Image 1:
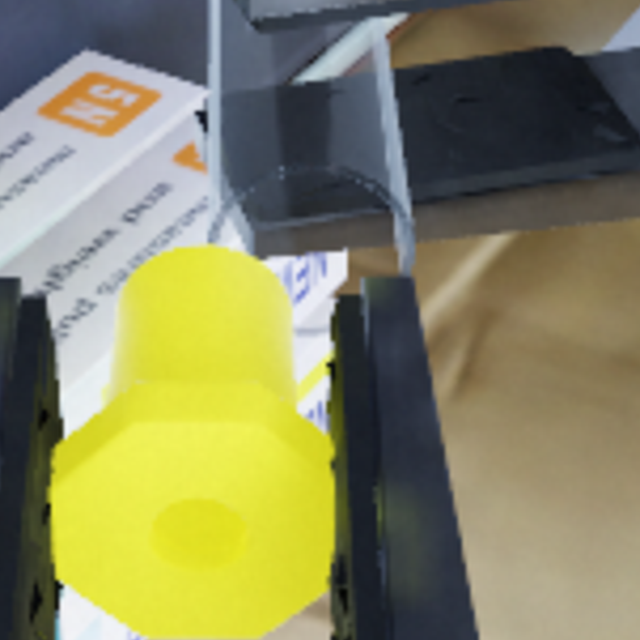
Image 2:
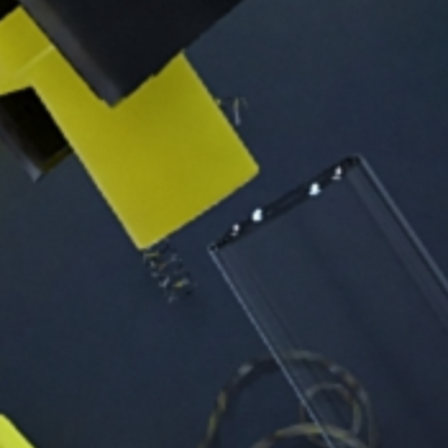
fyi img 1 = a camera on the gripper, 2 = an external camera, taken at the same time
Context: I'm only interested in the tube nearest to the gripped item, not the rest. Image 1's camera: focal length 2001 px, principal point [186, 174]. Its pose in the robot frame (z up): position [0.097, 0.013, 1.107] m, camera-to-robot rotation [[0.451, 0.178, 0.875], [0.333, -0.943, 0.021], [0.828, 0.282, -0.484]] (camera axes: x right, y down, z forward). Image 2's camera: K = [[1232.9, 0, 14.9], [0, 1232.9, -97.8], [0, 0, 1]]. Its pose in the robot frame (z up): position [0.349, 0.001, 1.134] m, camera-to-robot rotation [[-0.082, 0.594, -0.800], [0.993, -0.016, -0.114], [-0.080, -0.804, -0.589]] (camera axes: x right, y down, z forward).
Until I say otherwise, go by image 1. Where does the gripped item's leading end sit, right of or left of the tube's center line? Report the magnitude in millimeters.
10 mm left

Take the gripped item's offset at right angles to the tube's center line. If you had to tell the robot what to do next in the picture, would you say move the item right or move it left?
I'd say move it right.

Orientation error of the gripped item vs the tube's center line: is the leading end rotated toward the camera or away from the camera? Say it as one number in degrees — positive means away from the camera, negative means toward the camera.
-1.3

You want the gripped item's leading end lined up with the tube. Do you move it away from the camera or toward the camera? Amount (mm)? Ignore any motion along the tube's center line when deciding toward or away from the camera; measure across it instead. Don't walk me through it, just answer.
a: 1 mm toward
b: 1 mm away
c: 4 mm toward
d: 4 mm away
c
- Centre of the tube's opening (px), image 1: [311, 253]
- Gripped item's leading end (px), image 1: [204, 314]
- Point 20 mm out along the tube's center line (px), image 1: [319, 393]
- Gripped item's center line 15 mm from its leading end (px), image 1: [201, 424]
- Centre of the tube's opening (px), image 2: [282, 199]
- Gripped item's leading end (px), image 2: [200, 211]
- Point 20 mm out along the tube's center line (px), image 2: [178, 38]
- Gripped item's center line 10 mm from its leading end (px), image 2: [149, 134]
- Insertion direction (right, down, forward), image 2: [0.51, 0.82, -0.26]
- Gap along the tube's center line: 3 mm
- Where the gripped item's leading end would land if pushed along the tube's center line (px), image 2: [217, 237]
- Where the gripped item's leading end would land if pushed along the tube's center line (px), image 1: [204, 292]
